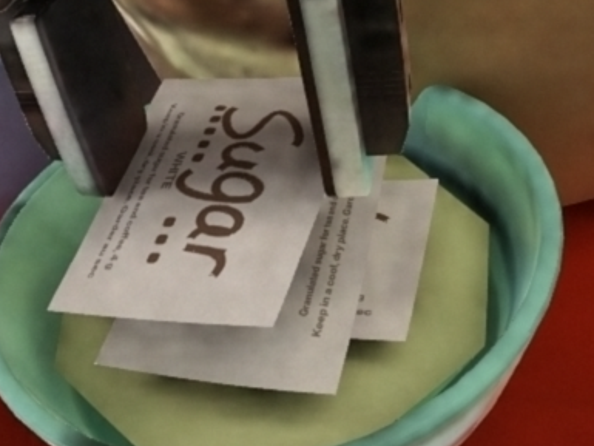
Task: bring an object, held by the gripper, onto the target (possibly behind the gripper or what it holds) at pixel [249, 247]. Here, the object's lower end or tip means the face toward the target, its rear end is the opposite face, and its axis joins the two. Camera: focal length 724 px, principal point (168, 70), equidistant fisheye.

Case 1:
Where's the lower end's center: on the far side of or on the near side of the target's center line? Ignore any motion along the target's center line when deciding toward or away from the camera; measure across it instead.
near side

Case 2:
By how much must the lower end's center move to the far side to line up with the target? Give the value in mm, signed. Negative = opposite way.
+1.8

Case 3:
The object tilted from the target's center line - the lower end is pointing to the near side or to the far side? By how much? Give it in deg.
0°

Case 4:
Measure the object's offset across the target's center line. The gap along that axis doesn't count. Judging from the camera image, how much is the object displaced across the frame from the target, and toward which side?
1.9 mm toward the left

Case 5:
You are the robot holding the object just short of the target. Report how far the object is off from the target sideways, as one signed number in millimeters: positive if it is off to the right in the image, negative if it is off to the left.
-1.9 mm
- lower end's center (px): (219, 178)
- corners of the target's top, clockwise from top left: (204, 169), (351, 166), (311, 352), (124, 337)
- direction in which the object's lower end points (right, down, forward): [0.24, 0.87, 0.43]
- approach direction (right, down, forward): [0.25, 0.86, 0.44]
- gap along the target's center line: 17.8 mm
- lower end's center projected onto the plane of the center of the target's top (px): (240, 255)
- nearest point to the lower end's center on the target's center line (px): (229, 169)
